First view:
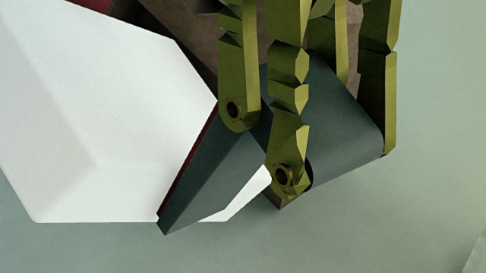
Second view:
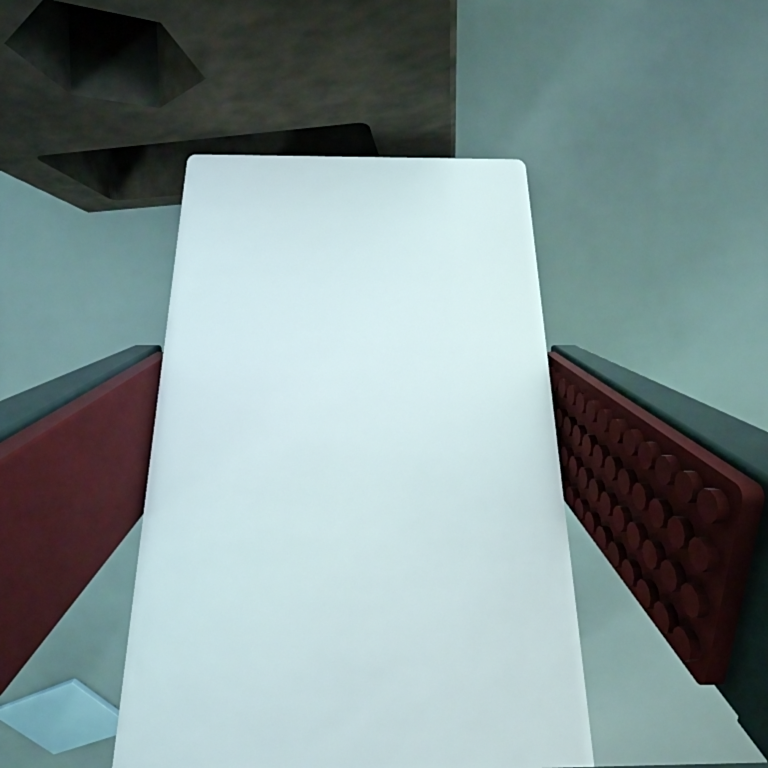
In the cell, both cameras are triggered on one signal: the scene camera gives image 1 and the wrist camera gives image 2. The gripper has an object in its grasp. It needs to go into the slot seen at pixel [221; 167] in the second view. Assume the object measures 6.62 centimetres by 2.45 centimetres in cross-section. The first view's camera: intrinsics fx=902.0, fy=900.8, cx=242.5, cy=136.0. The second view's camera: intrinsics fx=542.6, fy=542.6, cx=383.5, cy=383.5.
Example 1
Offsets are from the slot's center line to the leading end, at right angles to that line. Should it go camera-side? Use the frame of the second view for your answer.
No.
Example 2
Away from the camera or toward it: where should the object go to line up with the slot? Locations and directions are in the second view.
Away from it
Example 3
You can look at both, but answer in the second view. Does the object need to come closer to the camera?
No.
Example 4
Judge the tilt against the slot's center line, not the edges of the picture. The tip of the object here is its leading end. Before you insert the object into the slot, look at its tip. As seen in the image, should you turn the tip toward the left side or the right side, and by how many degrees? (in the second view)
The left side, 4 degrees
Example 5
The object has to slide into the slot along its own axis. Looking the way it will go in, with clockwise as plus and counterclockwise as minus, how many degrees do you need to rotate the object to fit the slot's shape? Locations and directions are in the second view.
-10°
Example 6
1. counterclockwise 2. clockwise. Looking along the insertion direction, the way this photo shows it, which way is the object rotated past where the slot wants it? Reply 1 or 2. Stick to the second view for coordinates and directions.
2
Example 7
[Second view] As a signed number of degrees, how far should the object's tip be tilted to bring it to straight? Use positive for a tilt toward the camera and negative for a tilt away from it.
+17°
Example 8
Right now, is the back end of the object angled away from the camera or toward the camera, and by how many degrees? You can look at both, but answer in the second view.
Toward the camera, 17 degrees
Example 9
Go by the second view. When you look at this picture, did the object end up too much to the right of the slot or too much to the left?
right
